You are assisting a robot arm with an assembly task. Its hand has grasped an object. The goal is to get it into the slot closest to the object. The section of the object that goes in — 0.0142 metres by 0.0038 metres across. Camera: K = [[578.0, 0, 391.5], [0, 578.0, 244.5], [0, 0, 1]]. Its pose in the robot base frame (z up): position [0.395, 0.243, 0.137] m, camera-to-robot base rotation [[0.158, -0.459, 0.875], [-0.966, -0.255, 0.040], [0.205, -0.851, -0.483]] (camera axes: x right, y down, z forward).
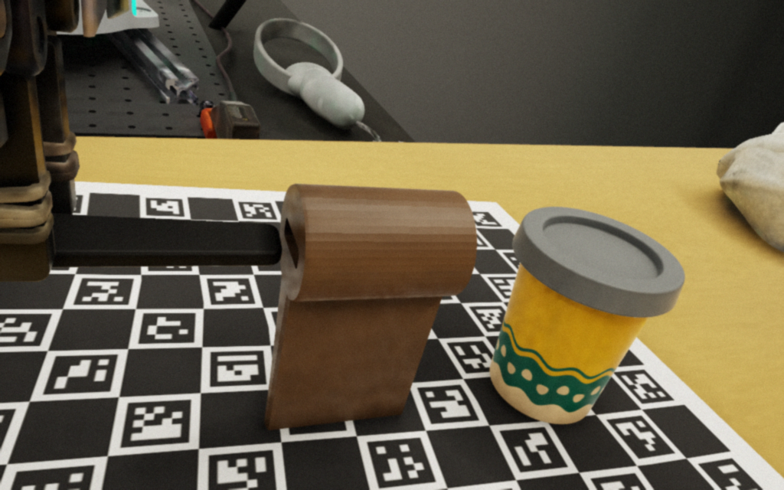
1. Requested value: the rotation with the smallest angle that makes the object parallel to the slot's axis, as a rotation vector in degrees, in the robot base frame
[-1, 0, 1]

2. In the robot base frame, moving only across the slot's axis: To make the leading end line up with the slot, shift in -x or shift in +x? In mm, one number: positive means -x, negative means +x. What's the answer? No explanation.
+3.5

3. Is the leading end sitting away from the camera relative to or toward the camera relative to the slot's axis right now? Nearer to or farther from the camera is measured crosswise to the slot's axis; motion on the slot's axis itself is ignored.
Away

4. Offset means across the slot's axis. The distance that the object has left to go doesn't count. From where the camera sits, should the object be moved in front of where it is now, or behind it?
in front

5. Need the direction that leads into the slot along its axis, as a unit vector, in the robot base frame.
[0.48, -0.88, 0.00]

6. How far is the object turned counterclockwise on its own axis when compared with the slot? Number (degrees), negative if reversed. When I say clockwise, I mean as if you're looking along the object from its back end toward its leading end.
-4

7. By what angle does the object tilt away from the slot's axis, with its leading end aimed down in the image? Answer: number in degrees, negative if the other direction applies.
+1

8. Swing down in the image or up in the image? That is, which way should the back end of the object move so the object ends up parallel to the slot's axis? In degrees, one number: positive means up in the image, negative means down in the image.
-1

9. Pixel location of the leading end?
[280, 243]

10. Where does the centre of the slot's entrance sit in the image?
[291, 242]

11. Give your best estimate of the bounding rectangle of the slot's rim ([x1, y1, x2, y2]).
[283, 215, 299, 271]

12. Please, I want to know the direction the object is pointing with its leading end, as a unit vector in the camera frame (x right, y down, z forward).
[0.92, 0.02, 0.39]

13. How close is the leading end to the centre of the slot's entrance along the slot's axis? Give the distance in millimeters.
1.4 mm

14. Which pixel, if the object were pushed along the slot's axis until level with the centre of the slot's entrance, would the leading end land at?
[286, 243]
